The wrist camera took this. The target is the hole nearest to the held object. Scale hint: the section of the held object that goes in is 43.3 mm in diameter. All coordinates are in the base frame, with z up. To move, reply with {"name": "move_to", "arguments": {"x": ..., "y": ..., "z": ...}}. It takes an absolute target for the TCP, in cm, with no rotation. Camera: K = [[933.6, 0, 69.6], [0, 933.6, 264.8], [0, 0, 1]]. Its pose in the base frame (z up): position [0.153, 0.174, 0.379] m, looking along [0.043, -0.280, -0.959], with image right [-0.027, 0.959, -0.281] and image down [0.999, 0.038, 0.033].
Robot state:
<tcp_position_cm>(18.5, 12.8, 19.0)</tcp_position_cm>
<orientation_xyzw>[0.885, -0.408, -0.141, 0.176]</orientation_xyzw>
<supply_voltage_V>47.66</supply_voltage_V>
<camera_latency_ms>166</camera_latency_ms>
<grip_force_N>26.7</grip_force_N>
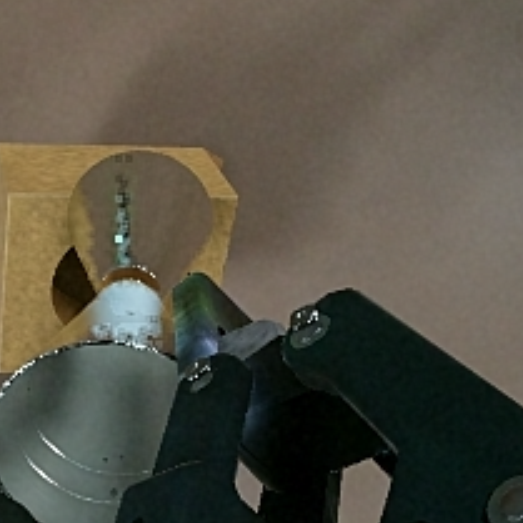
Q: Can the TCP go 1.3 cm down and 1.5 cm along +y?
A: {"name": "move_to", "arguments": {"x": 18.5, "y": 14.3, "z": 17.7}}

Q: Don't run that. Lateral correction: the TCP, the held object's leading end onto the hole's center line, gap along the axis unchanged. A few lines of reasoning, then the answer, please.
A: Now at (18.5, 12.8, 19.0)
Move by (2.4, -0.6, -1.1)
x: 18.5 + 2.4 = 20.9
y: 12.8 - 0.6 = 12.2
z: 19.0 - 1.1 = 17.9
Answer: {"name": "move_to", "arguments": {"x": 20.9, "y": 12.2, "z": 17.9}}
